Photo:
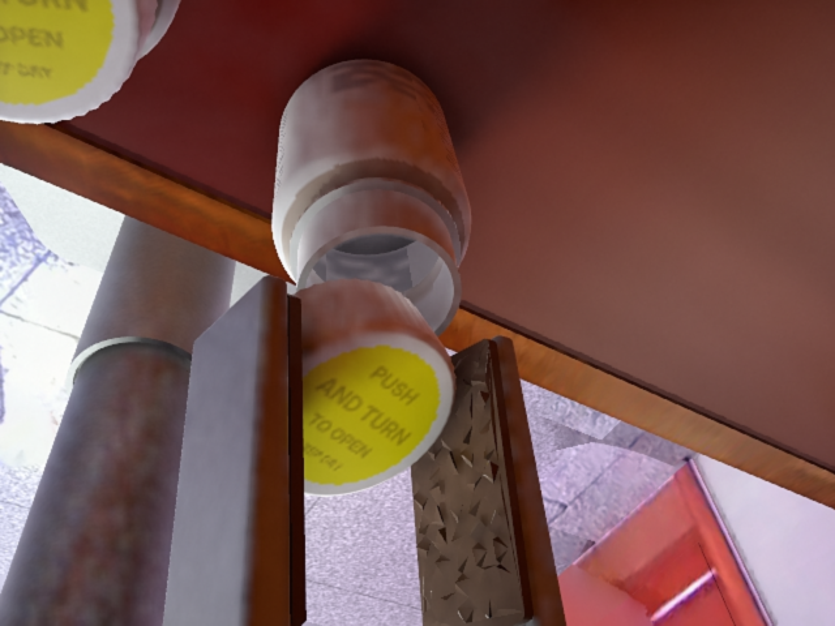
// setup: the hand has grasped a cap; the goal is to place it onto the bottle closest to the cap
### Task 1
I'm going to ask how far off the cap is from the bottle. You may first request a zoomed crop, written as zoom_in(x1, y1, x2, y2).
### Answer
zoom_in(100, 190, 480, 570)
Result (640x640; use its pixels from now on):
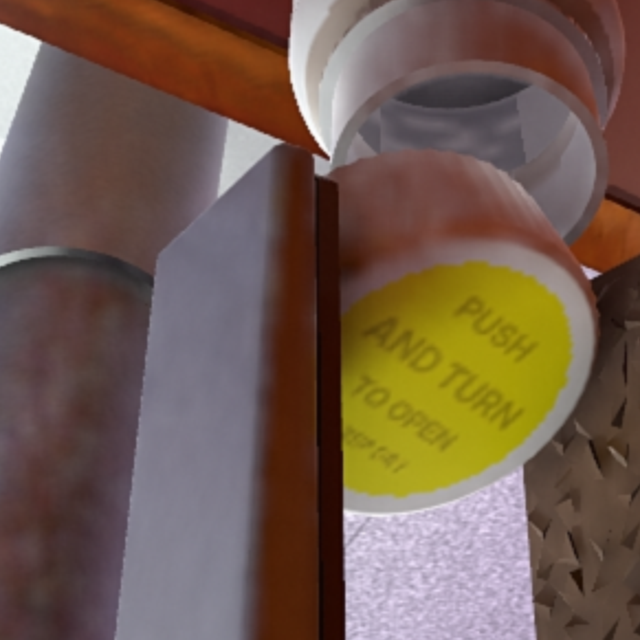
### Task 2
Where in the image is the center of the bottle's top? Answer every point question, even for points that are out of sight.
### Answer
(470, 179)
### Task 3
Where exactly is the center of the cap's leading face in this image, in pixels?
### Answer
(391, 297)
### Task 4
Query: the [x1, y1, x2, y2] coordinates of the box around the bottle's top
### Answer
[329, 60, 609, 283]
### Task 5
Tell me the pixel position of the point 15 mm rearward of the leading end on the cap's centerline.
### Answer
(436, 385)
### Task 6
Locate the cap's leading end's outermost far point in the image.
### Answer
(404, 422)
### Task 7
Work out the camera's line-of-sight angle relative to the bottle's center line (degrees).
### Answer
37°
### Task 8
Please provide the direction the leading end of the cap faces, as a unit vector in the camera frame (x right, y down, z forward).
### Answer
[-0.38, -0.53, 0.75]
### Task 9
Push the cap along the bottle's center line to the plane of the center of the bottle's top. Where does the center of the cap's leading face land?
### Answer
(390, 239)
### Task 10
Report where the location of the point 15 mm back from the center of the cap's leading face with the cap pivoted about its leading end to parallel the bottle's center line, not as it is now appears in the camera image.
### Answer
(393, 398)
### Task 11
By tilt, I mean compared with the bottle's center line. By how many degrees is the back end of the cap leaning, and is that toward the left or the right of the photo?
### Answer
17°, toward the right.
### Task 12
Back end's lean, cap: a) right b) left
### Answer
a
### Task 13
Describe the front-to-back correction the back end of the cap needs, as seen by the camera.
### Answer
Leaning away from the camera
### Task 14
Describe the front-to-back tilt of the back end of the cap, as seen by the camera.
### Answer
Leaning toward the camera
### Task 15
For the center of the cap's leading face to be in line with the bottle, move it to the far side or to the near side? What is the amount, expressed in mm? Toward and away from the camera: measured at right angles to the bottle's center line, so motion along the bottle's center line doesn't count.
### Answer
Near side, 8 mm
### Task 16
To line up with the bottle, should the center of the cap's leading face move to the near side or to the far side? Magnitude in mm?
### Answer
Near side, 8 mm
